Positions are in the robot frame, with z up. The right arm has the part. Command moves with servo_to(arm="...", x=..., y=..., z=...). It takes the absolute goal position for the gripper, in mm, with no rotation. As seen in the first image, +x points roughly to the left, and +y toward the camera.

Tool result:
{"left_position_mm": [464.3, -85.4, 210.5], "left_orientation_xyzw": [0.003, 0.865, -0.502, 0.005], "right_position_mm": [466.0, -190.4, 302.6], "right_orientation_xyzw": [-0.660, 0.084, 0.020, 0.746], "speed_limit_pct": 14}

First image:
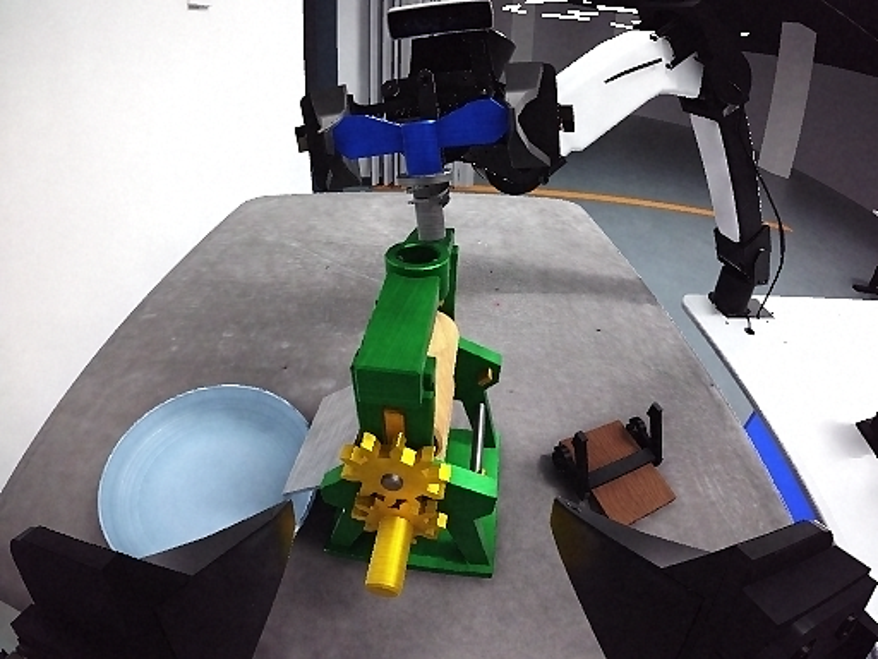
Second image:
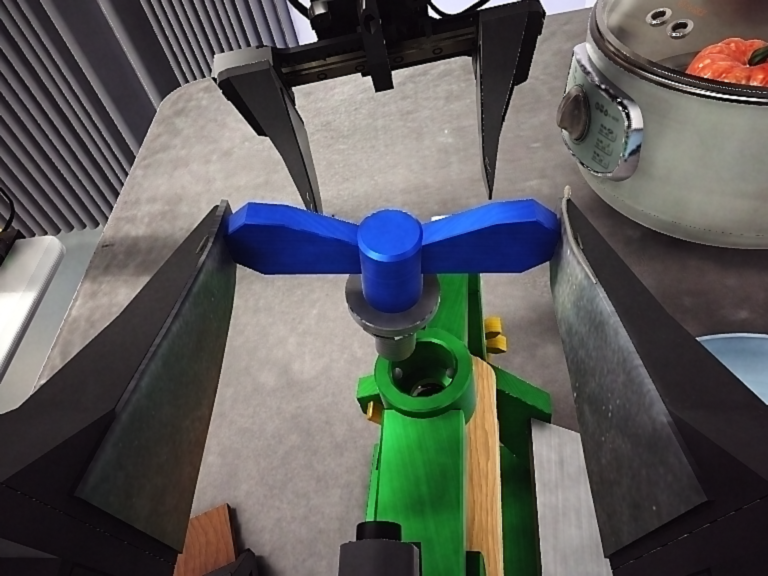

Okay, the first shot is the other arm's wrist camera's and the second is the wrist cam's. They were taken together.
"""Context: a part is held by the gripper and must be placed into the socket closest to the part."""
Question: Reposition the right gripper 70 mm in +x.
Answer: servo_to(arm="right", x=536.0, y=-190.4, z=302.6)
